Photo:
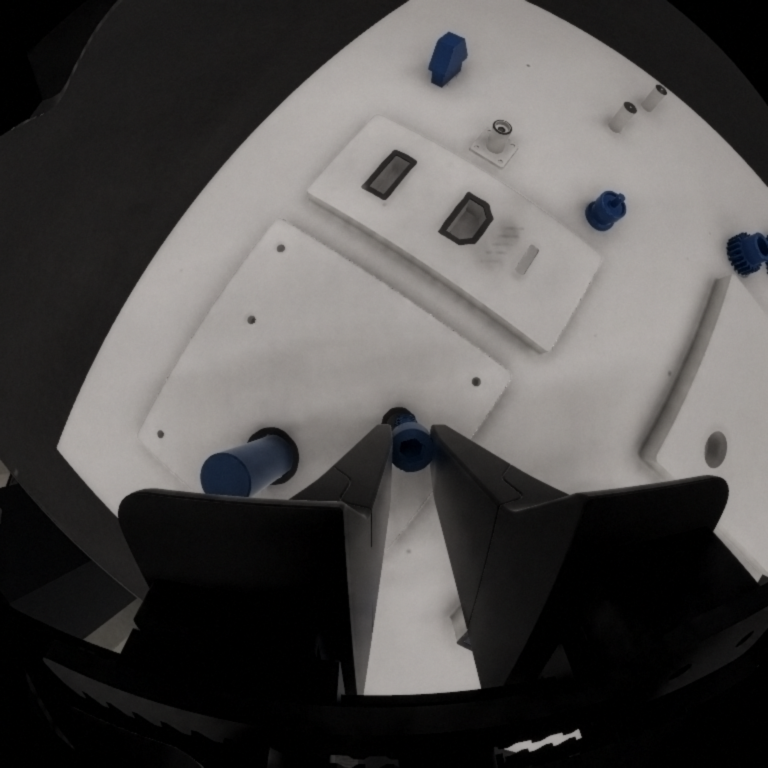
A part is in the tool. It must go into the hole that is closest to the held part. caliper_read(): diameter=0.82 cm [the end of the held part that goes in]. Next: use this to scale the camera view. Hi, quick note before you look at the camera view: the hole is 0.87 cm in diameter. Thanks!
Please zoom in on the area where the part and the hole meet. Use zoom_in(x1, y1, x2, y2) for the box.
zoom_in(350, 380, 450, 480)
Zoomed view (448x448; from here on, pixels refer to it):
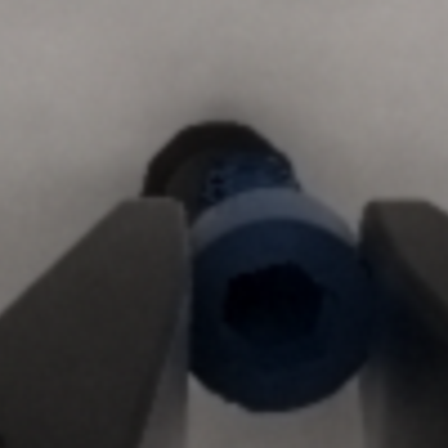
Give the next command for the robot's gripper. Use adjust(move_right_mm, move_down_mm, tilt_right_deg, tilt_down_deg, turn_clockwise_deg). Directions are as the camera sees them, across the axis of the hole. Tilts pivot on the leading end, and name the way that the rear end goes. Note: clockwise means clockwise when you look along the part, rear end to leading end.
adjust(-2.2, 0.4, -2, -10, 0)
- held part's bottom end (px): (249, 202)
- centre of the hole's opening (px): (220, 202)
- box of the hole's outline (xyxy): [165, 147, 274, 256]
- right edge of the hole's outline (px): (275, 202)
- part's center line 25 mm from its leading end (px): (271, 302)
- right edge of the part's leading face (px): (302, 201)
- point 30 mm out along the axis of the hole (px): (225, 240)
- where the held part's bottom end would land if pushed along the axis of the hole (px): (247, 197)
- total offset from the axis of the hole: 2.2 mm
